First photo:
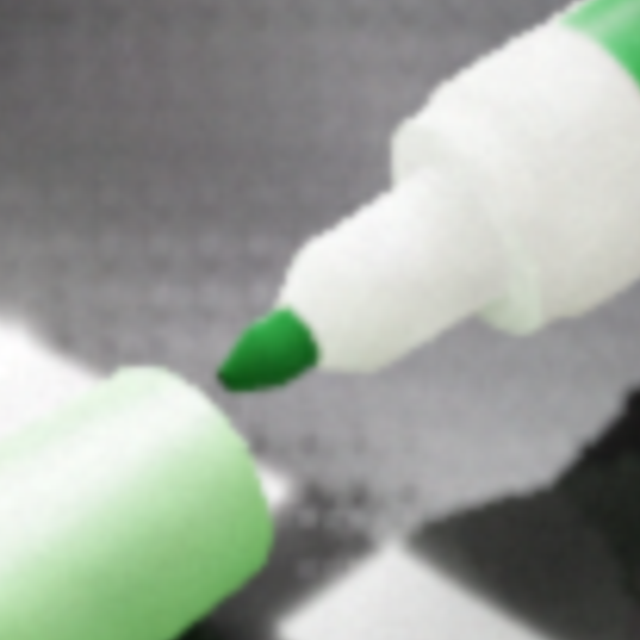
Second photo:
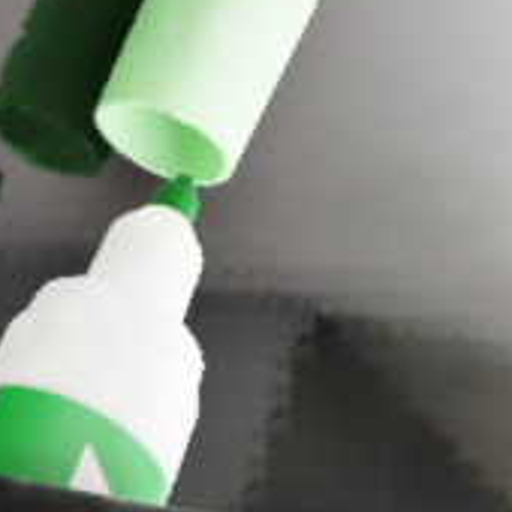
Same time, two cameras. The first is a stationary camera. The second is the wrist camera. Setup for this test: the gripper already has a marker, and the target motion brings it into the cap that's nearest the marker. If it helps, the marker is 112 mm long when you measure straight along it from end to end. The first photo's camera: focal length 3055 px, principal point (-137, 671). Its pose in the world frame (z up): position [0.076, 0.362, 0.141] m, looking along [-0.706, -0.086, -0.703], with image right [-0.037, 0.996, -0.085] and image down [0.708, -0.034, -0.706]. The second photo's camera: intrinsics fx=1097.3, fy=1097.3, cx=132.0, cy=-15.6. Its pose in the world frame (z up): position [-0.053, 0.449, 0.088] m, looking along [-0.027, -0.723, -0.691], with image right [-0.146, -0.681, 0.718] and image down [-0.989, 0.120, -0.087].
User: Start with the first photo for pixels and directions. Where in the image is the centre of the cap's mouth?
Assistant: (185, 473)
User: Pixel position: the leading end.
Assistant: (224, 383)
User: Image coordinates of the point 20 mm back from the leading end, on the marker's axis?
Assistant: (475, 223)
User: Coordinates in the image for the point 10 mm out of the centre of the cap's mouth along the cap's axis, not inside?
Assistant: (294, 401)
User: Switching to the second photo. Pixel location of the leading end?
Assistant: (185, 178)
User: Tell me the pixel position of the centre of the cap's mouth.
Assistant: (161, 143)
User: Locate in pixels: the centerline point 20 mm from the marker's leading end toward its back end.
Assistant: (113, 345)
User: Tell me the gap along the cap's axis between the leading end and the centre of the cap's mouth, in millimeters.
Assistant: 3.9
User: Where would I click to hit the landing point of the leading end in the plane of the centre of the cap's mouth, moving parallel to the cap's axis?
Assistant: (200, 146)
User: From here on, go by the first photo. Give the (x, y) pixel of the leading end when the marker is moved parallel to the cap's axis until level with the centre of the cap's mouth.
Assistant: (180, 411)
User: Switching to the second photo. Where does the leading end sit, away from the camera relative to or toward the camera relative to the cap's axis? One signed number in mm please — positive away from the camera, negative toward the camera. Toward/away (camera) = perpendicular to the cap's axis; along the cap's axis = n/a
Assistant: -3.4
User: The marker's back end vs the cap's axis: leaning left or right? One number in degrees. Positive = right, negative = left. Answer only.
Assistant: 0.0
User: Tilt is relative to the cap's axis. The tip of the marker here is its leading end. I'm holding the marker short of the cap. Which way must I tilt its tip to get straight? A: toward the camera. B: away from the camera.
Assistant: A
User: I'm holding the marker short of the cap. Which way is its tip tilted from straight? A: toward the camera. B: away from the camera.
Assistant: B
